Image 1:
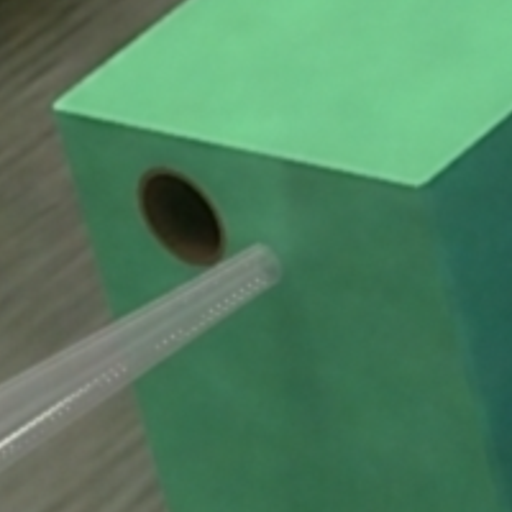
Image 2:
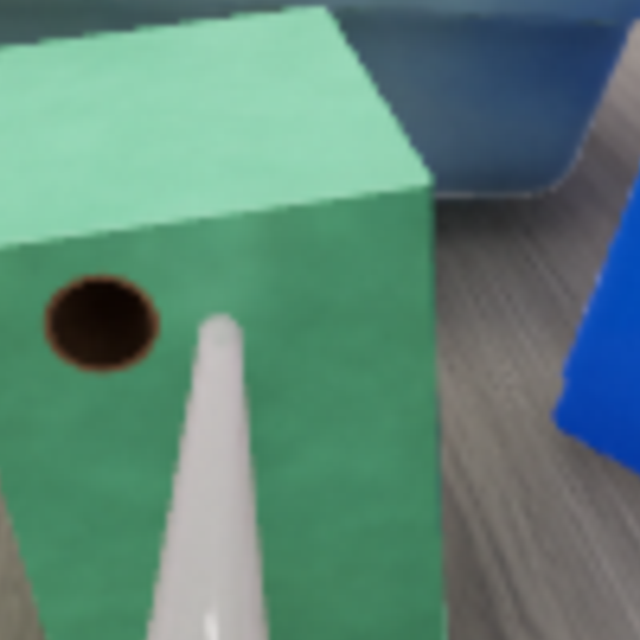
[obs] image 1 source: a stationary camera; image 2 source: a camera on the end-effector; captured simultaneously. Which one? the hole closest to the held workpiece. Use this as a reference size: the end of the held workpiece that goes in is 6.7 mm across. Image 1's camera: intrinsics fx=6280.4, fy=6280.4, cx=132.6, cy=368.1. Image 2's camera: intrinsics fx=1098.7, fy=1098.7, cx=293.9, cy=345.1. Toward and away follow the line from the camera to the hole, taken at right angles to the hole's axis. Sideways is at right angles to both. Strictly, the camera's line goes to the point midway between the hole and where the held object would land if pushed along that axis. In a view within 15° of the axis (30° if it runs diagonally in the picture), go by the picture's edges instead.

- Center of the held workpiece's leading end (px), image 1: (266,262)
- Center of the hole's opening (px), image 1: (181,217)
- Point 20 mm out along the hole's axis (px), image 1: (6,357)
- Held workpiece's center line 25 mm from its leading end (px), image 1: (20,414)
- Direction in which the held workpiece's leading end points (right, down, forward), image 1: [0.71, -0.44, 0.54]
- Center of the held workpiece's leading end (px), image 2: (220,333)
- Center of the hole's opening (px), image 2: (102,325)
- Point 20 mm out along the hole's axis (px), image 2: (96,492)
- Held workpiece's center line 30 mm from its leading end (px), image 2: (209,596)
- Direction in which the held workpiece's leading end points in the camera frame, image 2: [-0.04, -0.46, 0.89]
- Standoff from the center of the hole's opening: 0.9 mm
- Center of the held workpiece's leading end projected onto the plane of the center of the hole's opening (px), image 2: (219,328)
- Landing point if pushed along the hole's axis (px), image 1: (273,256)

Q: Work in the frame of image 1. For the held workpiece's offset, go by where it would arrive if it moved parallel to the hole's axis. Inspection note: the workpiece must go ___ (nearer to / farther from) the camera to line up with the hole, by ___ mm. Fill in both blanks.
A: Farther from, 5.9 mm

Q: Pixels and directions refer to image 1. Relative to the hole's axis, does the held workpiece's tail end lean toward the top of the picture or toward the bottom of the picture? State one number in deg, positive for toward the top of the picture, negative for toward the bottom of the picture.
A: 6

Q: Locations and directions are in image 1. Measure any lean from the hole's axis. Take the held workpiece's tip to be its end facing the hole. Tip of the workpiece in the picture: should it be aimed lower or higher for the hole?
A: higher

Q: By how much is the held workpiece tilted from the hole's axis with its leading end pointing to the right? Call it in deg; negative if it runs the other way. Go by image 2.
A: 5

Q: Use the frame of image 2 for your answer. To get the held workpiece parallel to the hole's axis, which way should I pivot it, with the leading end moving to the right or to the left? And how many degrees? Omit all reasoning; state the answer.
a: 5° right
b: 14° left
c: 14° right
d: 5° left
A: d
